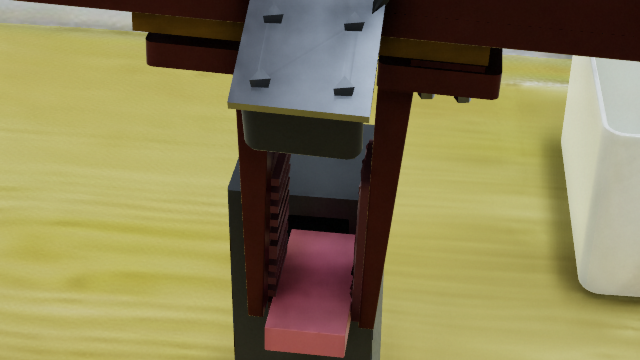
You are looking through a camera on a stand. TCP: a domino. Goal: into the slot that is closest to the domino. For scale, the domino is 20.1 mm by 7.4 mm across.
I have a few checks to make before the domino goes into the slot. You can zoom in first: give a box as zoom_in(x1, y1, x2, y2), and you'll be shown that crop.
zoom_in(230, 140, 450, 360)
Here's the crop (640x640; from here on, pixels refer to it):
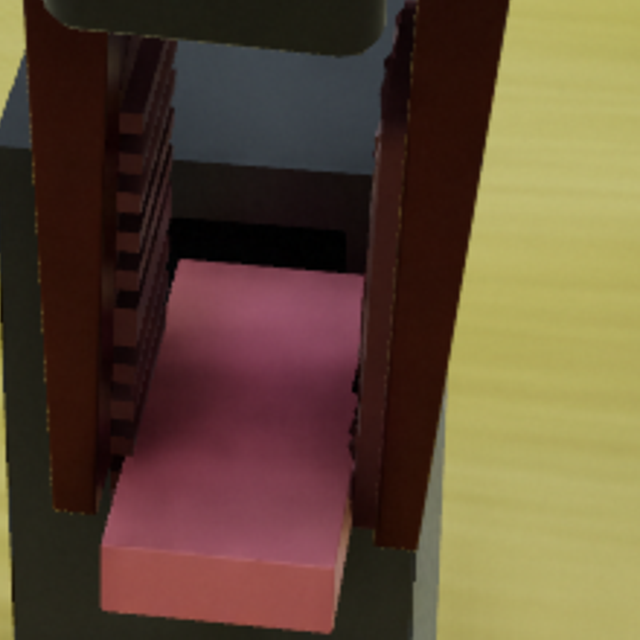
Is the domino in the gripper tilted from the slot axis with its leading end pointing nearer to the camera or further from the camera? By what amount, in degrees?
2 degrees further
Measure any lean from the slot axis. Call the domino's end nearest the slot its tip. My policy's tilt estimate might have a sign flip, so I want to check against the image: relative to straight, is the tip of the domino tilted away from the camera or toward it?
The tip is tilted away from the camera.
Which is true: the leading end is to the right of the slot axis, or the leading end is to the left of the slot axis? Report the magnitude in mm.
6.5 mm right
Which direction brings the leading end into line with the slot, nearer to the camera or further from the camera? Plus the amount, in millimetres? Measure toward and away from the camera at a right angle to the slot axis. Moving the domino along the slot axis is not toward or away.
0.9 mm nearer
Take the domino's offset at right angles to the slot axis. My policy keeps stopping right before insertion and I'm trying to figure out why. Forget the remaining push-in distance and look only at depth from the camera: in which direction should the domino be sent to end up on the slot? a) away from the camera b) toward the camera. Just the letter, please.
b
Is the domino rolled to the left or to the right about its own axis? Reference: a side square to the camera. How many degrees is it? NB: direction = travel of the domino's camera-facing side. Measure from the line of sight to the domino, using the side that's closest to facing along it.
9 degrees left
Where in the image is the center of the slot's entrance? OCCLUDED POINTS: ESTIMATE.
[218, 271]
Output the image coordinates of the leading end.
[281, 298]
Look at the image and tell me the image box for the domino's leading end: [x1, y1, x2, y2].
[178, 257, 387, 339]
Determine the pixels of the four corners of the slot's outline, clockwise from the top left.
[91, 210], [346, 230], [344, 332], [93, 311]
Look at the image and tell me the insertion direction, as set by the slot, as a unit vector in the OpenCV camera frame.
[0.13, -0.54, 0.83]
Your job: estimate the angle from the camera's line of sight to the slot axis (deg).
36
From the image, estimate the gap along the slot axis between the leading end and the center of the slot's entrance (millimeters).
0.6
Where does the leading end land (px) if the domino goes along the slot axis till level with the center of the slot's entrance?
[282, 294]
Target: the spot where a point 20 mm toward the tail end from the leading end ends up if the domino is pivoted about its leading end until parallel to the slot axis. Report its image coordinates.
[254, 425]
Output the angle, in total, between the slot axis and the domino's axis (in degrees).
2
